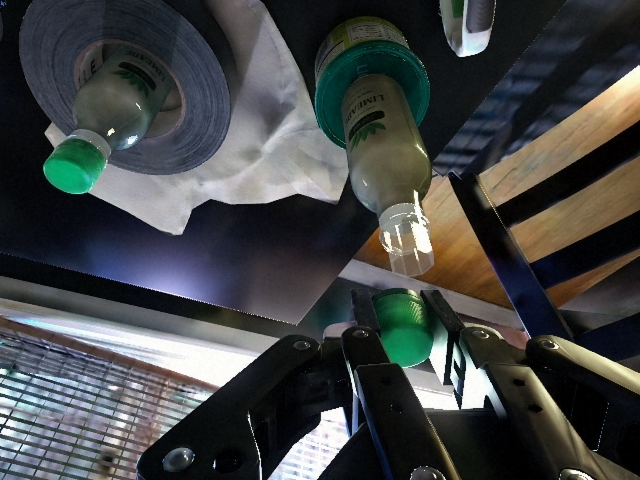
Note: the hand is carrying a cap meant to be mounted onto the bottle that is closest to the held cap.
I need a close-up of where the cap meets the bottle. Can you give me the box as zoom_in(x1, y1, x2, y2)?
zoom_in(320, 200, 520, 400)
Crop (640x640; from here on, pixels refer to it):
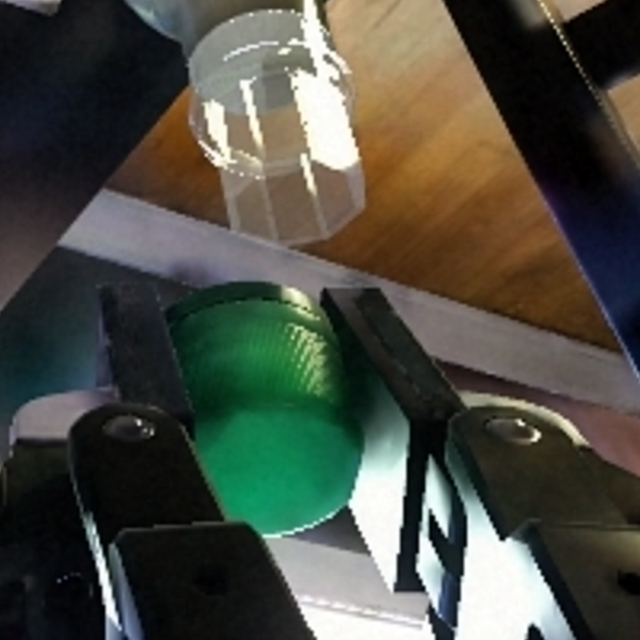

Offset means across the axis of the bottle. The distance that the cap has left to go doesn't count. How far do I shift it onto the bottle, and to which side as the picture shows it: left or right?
11.9 mm to the right

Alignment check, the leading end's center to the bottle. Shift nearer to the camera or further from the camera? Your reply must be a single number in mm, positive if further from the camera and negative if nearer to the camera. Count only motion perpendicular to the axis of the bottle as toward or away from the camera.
-0.1

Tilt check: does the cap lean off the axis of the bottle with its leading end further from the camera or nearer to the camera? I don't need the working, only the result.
further

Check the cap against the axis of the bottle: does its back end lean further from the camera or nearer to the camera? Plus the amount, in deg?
nearer, 11°
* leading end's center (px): [238, 350]
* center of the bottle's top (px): [295, 202]
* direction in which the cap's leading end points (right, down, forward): [0.01, -0.57, 0.82]
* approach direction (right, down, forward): [-0.02, -0.71, 0.70]
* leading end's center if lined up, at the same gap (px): [328, 334]
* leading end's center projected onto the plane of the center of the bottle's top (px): [214, 219]
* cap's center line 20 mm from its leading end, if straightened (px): [264, 488]
